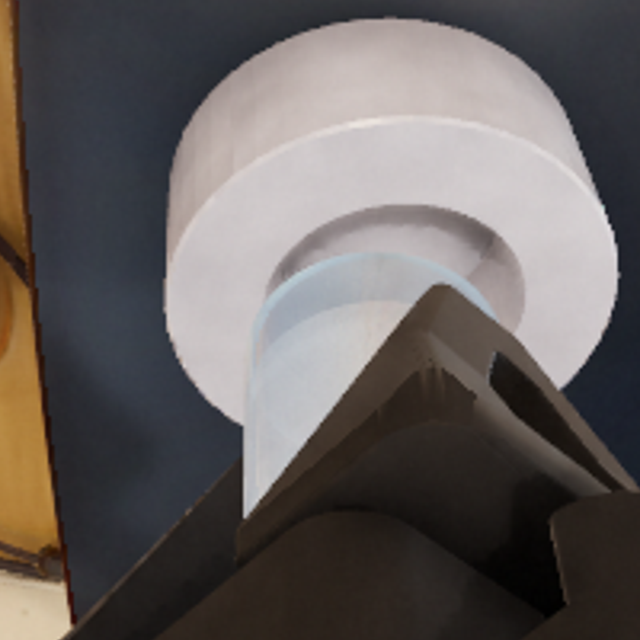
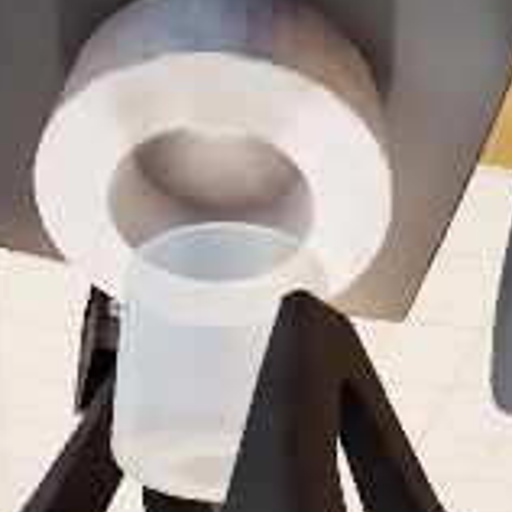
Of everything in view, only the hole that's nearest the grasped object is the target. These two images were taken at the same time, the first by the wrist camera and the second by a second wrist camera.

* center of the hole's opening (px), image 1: x=395, y=308
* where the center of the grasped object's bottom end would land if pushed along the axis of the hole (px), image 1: x=365, y=292
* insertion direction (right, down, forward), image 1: [-0.17, -0.49, 0.86]
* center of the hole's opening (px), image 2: x=210, y=210
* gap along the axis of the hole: 15 mm
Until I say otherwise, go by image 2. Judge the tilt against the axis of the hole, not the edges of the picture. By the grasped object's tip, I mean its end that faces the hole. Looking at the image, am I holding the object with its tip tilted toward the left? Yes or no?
Yes
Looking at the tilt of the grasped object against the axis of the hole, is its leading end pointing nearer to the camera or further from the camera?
nearer
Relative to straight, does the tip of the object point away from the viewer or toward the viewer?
toward
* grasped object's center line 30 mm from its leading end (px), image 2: x=222, y=441
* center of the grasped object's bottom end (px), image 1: x=375, y=361
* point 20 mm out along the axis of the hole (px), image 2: x=199, y=288
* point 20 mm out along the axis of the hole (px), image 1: x=412, y=406
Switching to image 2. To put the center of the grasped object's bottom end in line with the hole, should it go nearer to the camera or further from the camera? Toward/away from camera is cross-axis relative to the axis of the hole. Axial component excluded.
nearer
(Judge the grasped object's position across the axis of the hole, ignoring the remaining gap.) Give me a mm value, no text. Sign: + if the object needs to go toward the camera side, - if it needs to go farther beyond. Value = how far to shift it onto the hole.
4
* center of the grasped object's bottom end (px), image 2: x=226, y=283
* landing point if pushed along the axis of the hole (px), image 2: x=232, y=227
